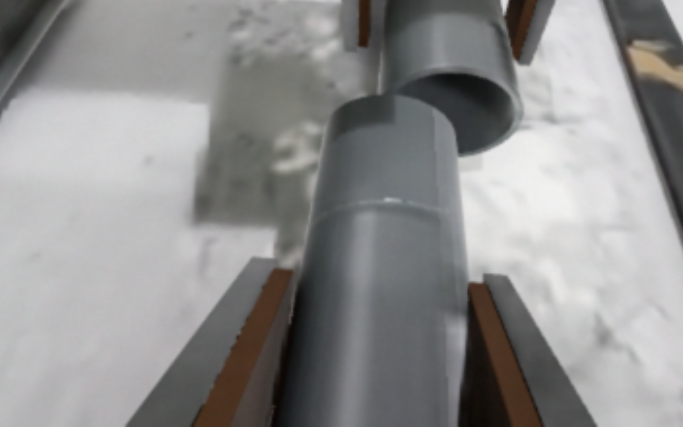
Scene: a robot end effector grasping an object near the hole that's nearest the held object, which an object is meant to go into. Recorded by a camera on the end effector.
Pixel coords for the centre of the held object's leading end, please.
[389, 139]
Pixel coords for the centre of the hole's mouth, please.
[448, 115]
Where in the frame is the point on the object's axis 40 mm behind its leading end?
[372, 373]
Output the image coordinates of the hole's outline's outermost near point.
[451, 70]
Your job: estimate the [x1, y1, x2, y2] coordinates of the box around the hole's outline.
[384, 71, 515, 152]
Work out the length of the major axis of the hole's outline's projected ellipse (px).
131 px
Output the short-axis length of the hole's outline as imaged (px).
81 px
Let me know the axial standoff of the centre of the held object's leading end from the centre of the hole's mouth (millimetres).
9.9 mm
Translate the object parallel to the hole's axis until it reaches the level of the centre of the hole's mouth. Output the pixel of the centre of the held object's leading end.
[392, 101]
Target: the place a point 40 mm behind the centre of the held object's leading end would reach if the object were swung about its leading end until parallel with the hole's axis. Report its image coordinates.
[376, 378]
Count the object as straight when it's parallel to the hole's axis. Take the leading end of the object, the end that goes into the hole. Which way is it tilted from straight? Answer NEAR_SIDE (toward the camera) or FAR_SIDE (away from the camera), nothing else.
FAR_SIDE
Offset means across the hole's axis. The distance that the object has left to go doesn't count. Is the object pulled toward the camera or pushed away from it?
pulled
